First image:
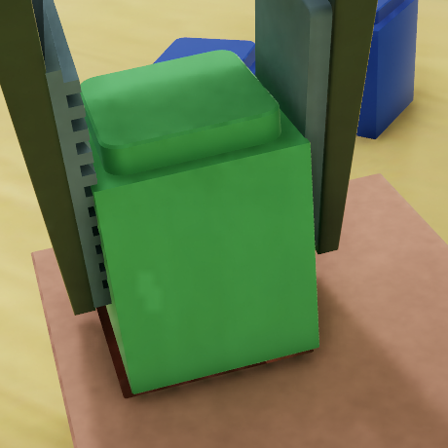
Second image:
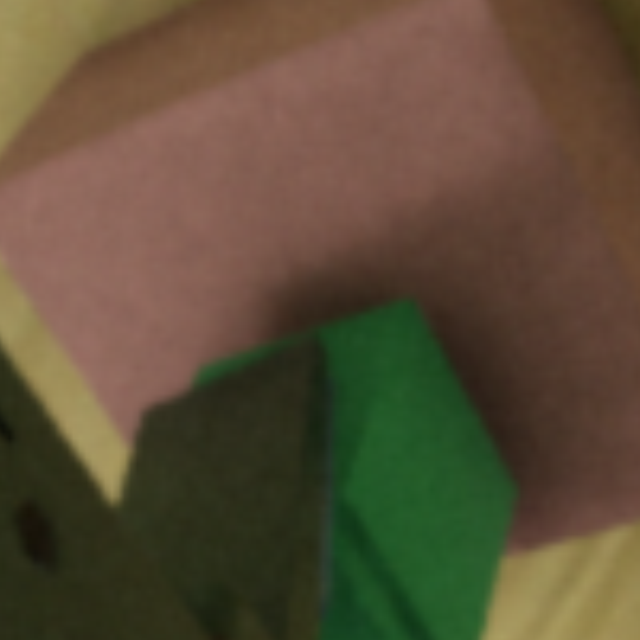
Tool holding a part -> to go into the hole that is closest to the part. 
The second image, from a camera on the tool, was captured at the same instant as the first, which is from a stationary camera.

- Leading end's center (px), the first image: x=201, y=314
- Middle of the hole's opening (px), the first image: x=193, y=315
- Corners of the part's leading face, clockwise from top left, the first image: x=99, y=285, x=259, y=247, x=320, y=348, x=132, y=395
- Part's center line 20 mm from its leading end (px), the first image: x=189, y=220
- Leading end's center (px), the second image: x=359, y=427
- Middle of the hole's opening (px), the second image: x=357, y=434
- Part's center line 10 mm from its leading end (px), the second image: x=342, y=474
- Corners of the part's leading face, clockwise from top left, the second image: x=198, y=366, x=412, y=296, x=518, y=490, x=312, y=543
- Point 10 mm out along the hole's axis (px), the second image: x=341, y=479
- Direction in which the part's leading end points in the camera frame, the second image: [0.25, -0.64, 0.72]
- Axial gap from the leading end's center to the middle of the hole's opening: 0.08 cm
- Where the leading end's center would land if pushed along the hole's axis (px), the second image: x=360, y=424
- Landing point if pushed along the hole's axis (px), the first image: x=202, y=317
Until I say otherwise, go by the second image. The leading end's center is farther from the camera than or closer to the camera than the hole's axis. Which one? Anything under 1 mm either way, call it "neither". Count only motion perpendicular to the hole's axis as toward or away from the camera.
Closer
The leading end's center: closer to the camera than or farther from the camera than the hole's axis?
Closer
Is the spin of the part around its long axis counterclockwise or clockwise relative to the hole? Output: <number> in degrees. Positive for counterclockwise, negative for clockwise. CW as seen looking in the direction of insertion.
-1
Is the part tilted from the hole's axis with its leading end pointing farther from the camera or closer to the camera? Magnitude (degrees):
1° closer
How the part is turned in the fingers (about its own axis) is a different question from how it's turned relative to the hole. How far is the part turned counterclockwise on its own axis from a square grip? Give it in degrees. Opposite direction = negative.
0
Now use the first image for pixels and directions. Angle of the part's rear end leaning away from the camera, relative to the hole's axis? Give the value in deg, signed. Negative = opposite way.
1
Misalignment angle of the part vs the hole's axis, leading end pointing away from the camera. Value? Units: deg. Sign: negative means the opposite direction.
-1
